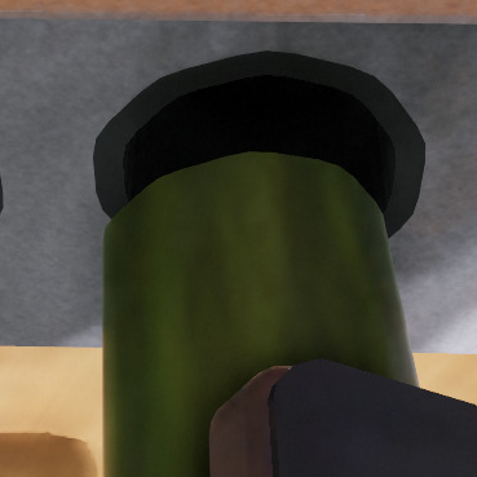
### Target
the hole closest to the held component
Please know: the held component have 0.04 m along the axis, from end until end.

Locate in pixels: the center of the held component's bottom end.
[246, 249]

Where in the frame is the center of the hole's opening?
[261, 177]

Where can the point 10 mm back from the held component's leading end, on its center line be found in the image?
[255, 336]

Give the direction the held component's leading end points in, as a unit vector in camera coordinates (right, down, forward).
[-0.06, -0.71, 0.71]

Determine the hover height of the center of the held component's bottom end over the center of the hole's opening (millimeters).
9.4 mm

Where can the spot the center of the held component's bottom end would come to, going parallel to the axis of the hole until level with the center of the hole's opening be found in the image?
[245, 177]

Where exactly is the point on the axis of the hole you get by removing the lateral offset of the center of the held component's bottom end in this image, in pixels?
[262, 249]

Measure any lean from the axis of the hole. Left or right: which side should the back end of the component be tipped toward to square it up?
Left

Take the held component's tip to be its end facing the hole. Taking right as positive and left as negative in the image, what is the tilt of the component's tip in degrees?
-4.6°

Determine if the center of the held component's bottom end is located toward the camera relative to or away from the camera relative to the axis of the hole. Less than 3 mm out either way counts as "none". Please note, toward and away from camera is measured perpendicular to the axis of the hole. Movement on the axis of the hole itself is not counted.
none

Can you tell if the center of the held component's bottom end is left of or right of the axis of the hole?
Left

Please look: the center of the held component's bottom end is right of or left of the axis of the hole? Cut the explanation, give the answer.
Left

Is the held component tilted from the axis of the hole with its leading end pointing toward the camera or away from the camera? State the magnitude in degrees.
Toward, 1.3°

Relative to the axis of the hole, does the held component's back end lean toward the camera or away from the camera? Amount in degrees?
Away, 1.3°
